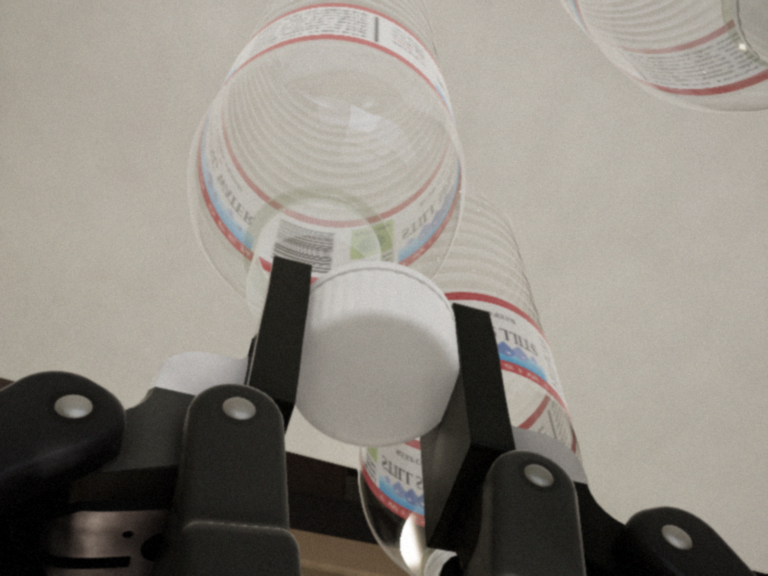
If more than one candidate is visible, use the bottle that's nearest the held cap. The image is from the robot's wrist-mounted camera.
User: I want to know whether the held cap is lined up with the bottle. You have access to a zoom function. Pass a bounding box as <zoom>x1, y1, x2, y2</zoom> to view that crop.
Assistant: <zoom>160, 70, 630, 540</zoom>
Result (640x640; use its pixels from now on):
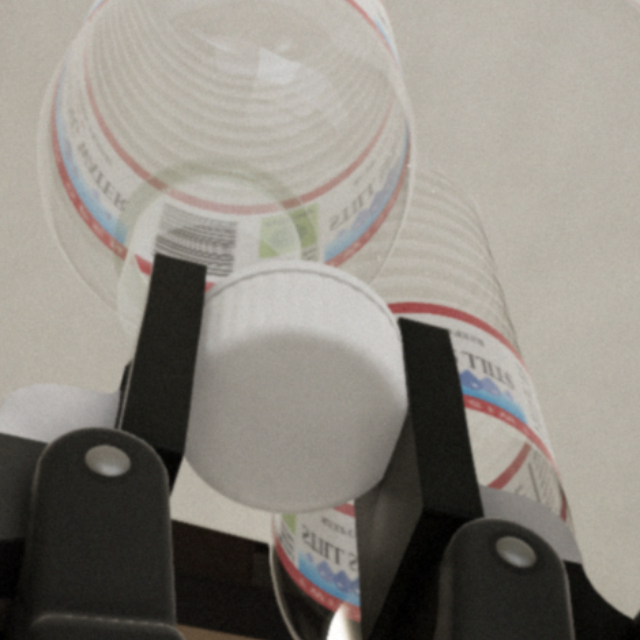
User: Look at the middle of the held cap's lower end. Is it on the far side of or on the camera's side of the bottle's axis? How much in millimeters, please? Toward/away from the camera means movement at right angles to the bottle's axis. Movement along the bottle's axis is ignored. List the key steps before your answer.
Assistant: Leading end at x=291, y=356, bottle at x=215, y=256
Gap along the axis ≈ 23.1 mm
Pushed straight on, it lands at x=293, y=268
Its miss has a component of 5.3 px away from the camera
Scale that way ≈ 6.08 px/mm
Offset = 5.3 / 6.08 = 0.9 mm
Final answer: 0.9 mm to the far side
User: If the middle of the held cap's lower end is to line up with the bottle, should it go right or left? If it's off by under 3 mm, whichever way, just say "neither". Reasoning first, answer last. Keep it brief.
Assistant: Leading end at x=291, y=356, bottle at x=215, y=256
Gap along the axis ≈ 23.1 mm
Pushed straight on, it lands at x=293, y=268
Its miss has a component of 78.9 px right
Scale that way ≈ 6.94 px/mm
Offset = 78.9 / 6.94 = 11.4 mm
Final answer: left
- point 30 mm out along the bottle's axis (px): x=198, y=374
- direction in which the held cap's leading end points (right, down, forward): [0.00, -0.51, 0.86]
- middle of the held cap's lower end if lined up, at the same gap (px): x=202, y=343
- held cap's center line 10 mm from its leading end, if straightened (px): x=290, y=402
